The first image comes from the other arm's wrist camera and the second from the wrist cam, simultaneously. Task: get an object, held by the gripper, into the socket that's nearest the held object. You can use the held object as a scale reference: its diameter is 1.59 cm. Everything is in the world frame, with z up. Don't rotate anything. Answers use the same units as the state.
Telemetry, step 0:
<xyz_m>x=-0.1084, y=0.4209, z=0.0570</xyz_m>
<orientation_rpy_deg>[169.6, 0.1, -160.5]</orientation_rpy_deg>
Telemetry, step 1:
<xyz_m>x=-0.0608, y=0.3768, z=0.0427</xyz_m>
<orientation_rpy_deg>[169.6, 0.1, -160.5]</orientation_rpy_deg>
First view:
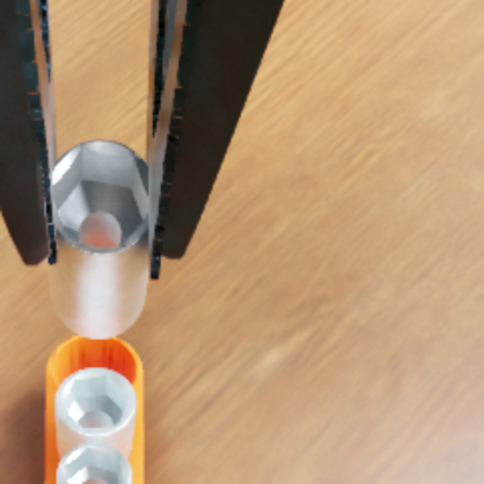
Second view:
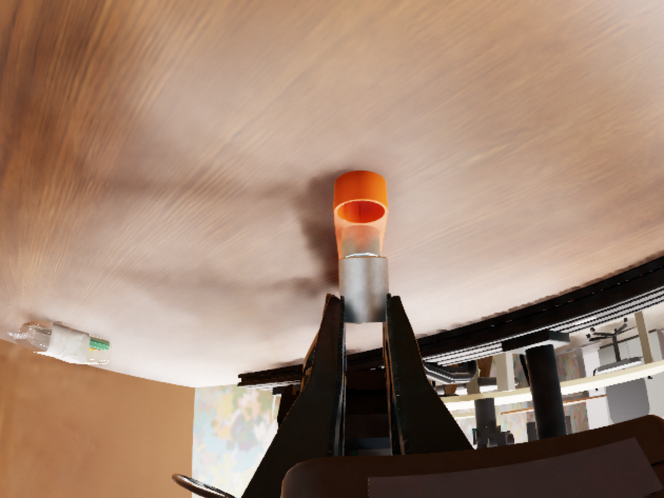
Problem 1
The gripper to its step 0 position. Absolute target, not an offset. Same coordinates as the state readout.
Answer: x=-0.1084, y=0.4209, z=0.0570
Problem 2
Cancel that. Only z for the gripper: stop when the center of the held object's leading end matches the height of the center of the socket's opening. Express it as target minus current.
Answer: x=0.0000, y=0.0000, z=-0.0167
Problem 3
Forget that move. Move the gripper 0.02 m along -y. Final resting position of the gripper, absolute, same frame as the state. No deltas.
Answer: x=-0.0608, y=0.3568, z=0.0427
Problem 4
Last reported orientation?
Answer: [169.6, 0.1, -160.5]
